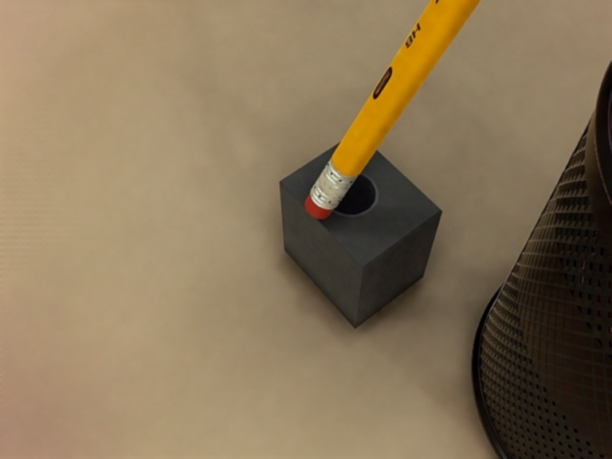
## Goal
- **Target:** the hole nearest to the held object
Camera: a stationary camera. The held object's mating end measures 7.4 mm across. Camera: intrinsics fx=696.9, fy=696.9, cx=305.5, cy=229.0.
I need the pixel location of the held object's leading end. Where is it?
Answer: [316, 208]
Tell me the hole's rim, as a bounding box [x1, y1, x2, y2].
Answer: [324, 172, 375, 214]
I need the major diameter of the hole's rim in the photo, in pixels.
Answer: 51
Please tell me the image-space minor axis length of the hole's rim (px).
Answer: 42
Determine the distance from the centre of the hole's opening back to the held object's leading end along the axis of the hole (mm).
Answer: 3.1
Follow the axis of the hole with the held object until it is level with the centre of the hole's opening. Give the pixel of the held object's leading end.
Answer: [316, 215]
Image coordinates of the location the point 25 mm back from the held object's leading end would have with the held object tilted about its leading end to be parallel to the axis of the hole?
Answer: [317, 144]
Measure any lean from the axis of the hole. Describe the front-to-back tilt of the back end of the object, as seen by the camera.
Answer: Leaning away from the camera
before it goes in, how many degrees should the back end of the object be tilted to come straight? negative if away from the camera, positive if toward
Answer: +9°
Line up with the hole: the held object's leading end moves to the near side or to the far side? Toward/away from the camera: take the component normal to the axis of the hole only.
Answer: far side
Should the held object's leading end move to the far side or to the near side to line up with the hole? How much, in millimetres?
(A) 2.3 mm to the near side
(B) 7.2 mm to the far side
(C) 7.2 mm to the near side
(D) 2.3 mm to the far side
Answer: B
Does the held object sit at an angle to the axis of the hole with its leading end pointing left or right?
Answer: left
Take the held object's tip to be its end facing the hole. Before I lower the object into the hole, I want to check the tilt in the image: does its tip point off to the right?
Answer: No
